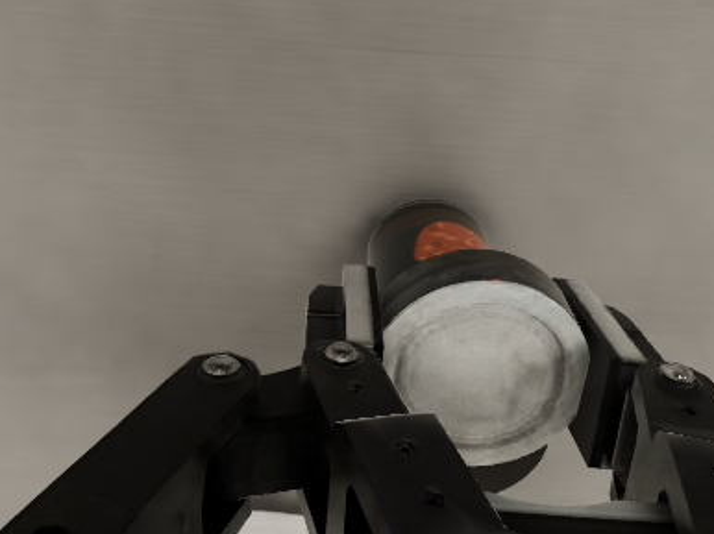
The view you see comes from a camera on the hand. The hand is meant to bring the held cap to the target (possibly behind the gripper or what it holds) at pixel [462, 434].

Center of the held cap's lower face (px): (468,340)
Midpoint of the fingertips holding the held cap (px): (454,309)
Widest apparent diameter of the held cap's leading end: 206 px
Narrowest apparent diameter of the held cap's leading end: 172 px
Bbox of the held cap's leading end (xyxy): [366, 249, 572, 422]
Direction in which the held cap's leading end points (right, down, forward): [0.02, -0.39, 0.92]
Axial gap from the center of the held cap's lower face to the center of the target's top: 13.0 mm
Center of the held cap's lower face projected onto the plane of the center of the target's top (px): (460,304)
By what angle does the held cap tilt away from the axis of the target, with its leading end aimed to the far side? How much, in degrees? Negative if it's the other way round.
+1
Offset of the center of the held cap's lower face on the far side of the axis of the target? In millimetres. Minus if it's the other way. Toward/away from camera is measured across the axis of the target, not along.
-35.1
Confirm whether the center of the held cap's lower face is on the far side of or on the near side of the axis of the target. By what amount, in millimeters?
Near side, 35.1 mm
